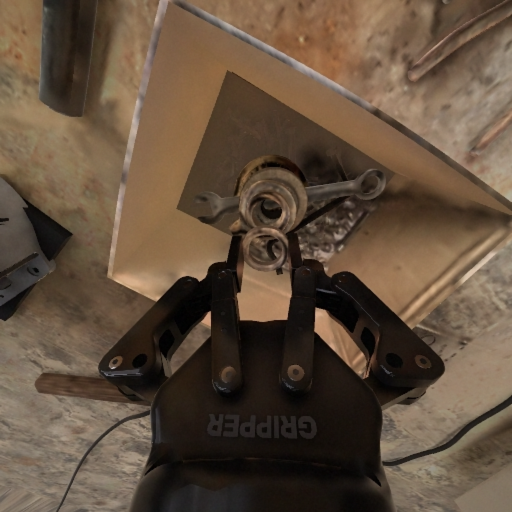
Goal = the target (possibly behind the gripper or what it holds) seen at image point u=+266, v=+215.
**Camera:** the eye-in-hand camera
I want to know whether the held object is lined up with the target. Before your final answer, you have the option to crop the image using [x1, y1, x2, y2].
[220, 150, 380, 310]
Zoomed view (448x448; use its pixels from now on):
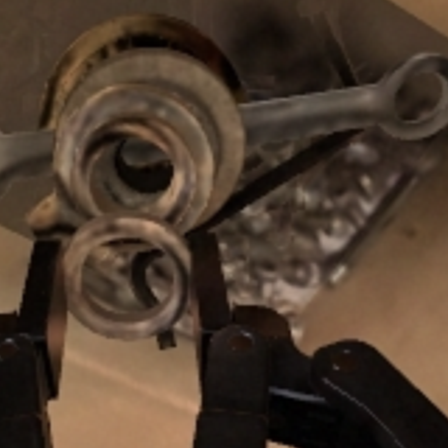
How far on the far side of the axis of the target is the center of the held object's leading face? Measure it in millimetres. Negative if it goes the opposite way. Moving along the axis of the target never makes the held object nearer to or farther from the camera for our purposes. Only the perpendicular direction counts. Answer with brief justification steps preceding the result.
Leading end at [127, 273], target at [131, 184]
Gap along the axis ≈ 16.1 mm
Pushed straight on, it lands at [128, 247]
Its miss has a component of 62.8 px farther from the camera
Scale that way ≈ 3.29 px/mm
Offset = 62.8 / 3.29 = 19.1 mm
Final answer: 19.1
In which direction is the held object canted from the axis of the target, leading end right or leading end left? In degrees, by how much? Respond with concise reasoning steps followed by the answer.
Leading end at [127, 273]
10 mm back along its center line: [127, 290]
If it were straight, that would be at [127, 291]
The difference has a component of 0.3 px left
At about 3.92 px/mm, that's 0.3 / 3.92 = 0.1 mm
Its rear end leans asin(0.1 / 10) = 1° that way, so its leading end points right
Final answer: 1° right
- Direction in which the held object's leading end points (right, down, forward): [0.05, -0.48, 0.88]
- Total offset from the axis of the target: 19.1 mm
